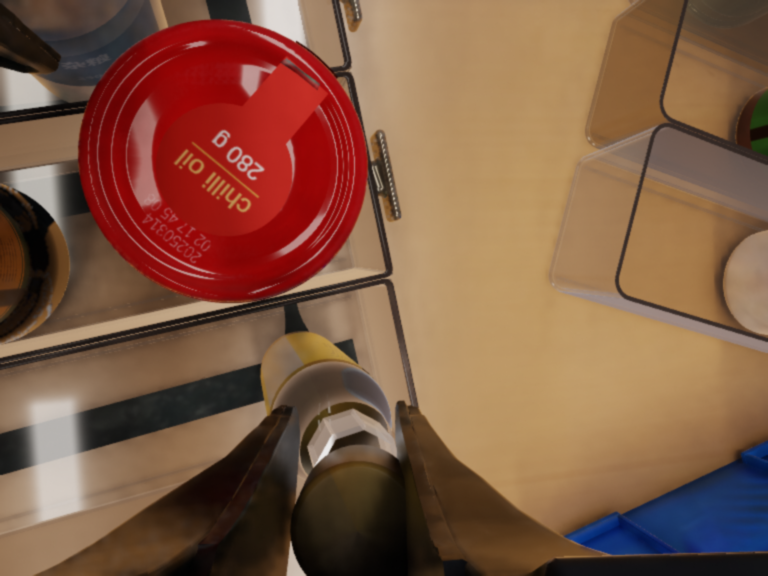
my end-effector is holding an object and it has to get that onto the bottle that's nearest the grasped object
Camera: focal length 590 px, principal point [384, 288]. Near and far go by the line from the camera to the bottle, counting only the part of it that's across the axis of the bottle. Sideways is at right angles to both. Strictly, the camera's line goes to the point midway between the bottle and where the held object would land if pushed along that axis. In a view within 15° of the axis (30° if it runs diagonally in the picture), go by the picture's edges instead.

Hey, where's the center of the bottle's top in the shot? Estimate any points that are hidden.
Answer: [359, 468]

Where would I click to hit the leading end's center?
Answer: [359, 503]

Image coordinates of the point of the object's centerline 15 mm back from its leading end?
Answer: [357, 524]

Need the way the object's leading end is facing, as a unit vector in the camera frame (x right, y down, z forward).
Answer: [-0.02, 0.07, 1.00]

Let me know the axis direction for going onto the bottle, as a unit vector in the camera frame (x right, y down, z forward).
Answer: [-0.24, -0.03, 0.97]

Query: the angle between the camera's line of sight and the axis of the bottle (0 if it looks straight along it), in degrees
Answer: 22 degrees

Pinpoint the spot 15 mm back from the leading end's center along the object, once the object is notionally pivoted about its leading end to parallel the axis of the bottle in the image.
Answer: [373, 531]

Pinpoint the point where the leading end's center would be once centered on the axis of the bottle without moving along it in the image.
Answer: [362, 473]

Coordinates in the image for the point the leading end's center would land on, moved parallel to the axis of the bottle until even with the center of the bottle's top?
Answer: [356, 497]

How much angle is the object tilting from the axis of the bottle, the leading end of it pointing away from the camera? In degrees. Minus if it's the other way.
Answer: 11

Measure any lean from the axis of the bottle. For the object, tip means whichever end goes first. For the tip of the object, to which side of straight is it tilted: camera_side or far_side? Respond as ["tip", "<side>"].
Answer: ["tip", "far_side"]

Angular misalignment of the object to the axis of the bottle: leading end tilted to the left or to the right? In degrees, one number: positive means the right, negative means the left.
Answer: 8

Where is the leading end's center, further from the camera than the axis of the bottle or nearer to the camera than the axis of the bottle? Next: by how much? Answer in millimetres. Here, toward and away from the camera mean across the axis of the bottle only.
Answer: further, 5.8 mm
